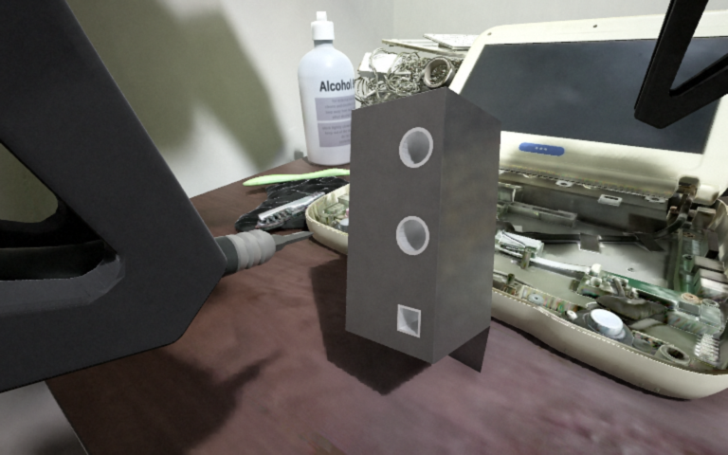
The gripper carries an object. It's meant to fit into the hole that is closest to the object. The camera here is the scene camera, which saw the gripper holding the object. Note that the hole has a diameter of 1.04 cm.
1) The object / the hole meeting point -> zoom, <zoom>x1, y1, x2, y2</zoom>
<zoom>140, 60, 460, 380</zoom>
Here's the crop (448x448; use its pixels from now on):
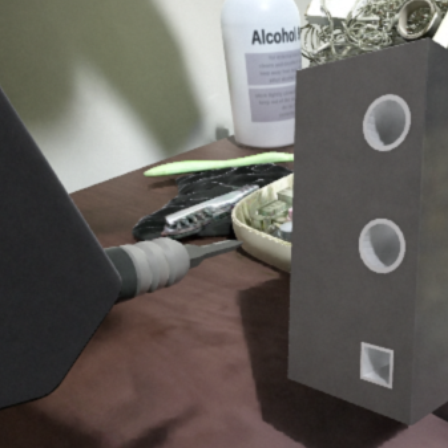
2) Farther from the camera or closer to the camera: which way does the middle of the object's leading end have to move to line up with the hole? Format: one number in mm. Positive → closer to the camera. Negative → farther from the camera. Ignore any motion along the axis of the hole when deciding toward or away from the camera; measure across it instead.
7.6
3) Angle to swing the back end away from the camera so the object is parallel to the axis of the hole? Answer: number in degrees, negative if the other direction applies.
5.9
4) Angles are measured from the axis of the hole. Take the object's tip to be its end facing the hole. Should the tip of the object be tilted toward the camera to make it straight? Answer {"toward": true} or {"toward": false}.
{"toward": true}
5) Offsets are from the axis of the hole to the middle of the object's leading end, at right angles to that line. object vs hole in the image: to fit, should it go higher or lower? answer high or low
low
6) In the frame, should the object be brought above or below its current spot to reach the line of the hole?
Below
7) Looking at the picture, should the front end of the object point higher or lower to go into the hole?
lower
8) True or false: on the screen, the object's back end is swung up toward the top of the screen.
False
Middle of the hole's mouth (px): [381, 245]
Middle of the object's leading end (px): [242, 242]
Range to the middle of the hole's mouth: 10.7 cm
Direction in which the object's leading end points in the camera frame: [0.57, -0.17, 0.81]
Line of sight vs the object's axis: 45.2°
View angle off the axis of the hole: 33.3°
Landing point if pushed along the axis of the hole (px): [353, 236]
